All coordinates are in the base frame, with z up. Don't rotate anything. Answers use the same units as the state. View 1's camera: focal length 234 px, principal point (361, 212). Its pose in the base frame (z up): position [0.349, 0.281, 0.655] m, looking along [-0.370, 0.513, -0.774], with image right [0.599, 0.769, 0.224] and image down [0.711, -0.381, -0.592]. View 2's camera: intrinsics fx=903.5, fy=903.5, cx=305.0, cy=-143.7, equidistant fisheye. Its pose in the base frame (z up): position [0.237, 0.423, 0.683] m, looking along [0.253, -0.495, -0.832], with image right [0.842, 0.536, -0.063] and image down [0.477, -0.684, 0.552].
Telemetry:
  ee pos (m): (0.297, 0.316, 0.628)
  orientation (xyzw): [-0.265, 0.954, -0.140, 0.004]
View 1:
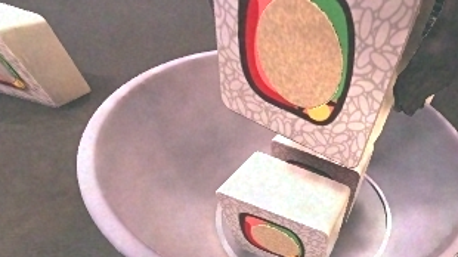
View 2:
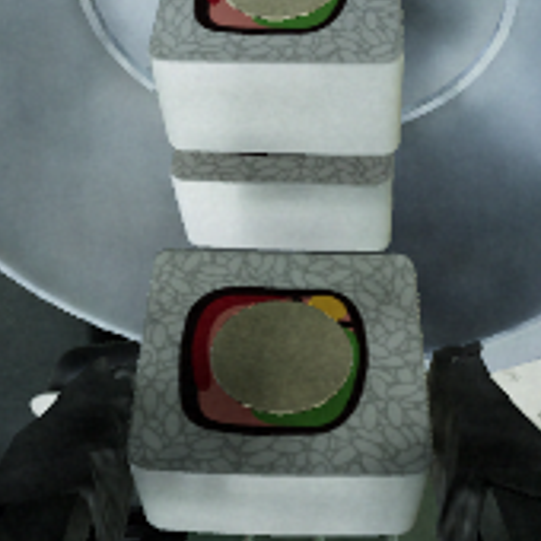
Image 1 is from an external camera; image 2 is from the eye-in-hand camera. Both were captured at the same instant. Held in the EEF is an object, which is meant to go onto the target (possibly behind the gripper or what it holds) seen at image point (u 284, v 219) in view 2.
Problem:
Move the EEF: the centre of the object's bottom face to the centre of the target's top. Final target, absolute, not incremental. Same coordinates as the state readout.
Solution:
(0.305, 0.303, 0.626)
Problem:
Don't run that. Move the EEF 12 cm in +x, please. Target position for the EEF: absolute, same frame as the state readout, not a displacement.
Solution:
(0.417, 0.316, 0.628)
